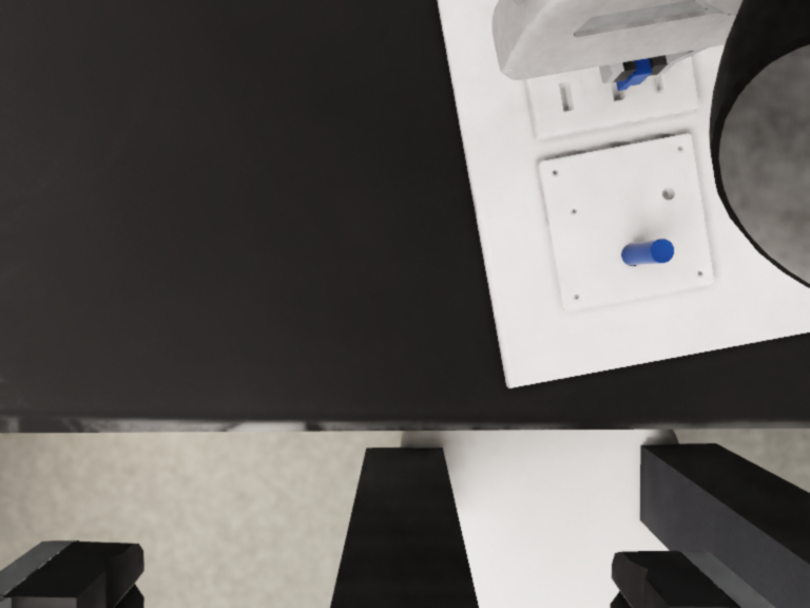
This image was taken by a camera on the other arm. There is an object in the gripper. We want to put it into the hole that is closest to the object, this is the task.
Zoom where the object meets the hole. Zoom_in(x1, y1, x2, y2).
zoom_in(570, 40, 680, 150)
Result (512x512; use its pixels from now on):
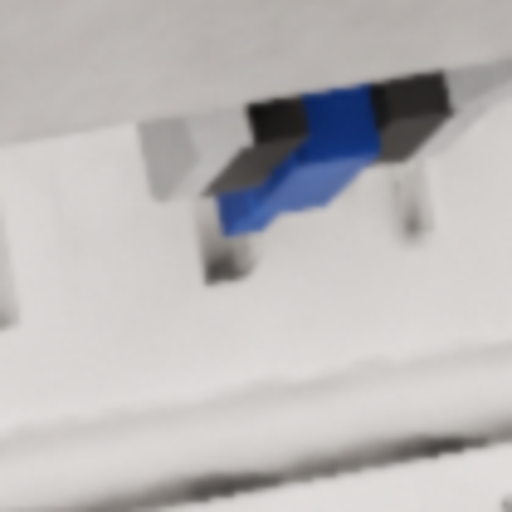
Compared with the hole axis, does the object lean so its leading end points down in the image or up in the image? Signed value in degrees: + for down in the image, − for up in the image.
+4
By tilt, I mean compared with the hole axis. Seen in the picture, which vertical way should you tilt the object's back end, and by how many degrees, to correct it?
Down, 4°
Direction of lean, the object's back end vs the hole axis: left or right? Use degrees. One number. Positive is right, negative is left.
0
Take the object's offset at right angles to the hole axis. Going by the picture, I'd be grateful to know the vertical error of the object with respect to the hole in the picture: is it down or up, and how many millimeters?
Up, 2 mm
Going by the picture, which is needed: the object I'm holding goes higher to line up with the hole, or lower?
lower
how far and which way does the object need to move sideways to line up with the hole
3 mm right
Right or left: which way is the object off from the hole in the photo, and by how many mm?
Left, 3 mm
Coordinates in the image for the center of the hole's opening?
(228, 216)
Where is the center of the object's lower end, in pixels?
(240, 178)
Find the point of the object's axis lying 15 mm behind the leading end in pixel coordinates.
(286, 127)
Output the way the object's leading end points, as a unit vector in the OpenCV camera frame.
[-0.01, 0.02, 1.00]
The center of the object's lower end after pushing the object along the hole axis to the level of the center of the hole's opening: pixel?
(211, 204)
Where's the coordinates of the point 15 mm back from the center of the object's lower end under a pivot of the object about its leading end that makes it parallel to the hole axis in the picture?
(286, 135)
